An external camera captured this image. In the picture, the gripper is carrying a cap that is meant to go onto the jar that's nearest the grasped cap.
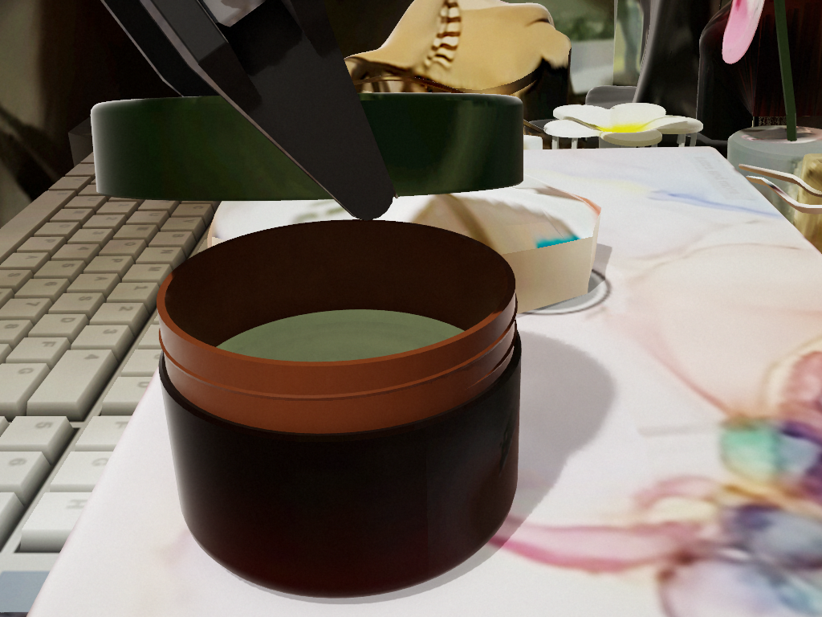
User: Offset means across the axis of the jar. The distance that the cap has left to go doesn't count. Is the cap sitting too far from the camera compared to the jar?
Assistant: No

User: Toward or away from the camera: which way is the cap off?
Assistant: Toward the camera

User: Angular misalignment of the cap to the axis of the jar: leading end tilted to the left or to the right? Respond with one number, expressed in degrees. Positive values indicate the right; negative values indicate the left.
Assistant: -2

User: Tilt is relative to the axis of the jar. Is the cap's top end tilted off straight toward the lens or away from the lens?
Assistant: Away from the lens, 15 degrees.

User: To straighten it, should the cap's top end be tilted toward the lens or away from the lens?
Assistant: Toward the lens, 15 degrees.

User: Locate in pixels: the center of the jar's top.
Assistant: (337, 280)

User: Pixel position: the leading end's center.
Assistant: (314, 185)

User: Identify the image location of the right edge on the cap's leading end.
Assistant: (518, 180)

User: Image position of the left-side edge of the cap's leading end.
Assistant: (102, 190)

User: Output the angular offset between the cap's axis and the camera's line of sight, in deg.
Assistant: 87

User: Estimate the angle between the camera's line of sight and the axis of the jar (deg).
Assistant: 66

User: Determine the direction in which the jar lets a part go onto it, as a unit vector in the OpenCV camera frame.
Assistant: [0.02, 0.90, 0.43]

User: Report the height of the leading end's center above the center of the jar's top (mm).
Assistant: 21

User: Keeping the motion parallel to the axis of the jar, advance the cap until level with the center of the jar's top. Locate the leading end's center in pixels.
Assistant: (321, 283)
